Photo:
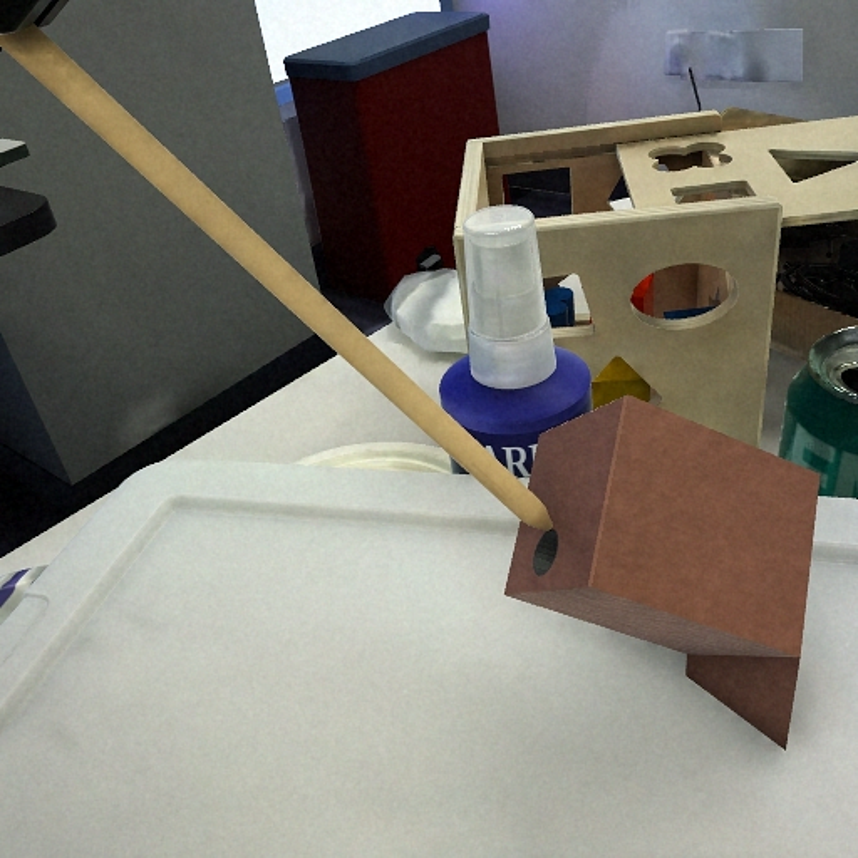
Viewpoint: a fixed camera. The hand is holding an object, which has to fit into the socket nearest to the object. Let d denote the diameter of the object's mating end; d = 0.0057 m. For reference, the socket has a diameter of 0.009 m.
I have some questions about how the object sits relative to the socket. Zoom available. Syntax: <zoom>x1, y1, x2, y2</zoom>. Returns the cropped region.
<zoom>400, 420, 600, 620</zoom>
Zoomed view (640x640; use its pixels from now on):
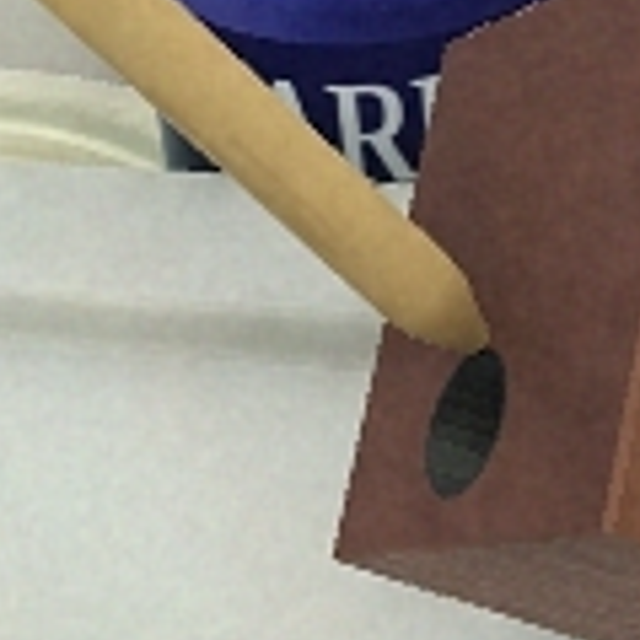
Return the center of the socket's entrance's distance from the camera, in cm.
18.1 cm
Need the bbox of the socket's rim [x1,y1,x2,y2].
[429, 354, 503, 491]
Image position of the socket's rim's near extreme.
x=496, y=433
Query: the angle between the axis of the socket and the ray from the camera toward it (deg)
64°
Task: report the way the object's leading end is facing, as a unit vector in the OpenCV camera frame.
[0.69, 0.64, 0.34]
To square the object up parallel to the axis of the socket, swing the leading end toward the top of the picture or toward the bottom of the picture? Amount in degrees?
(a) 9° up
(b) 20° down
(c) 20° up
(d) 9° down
c
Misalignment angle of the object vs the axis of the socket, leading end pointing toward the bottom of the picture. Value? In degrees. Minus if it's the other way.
20
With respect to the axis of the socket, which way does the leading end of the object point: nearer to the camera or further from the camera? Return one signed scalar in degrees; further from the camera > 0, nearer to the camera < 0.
7
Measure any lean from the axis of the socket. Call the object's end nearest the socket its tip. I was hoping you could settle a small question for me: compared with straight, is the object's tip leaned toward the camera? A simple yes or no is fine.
No
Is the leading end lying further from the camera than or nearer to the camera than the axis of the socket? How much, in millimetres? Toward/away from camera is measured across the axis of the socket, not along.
nearer, 0.7 mm
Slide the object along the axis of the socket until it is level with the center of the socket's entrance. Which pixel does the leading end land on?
x=495, y=349
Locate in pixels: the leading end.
x=476, y=343
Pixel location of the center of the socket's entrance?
x=465, y=422
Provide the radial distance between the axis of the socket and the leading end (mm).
5.0 mm
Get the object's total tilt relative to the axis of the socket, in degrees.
21°
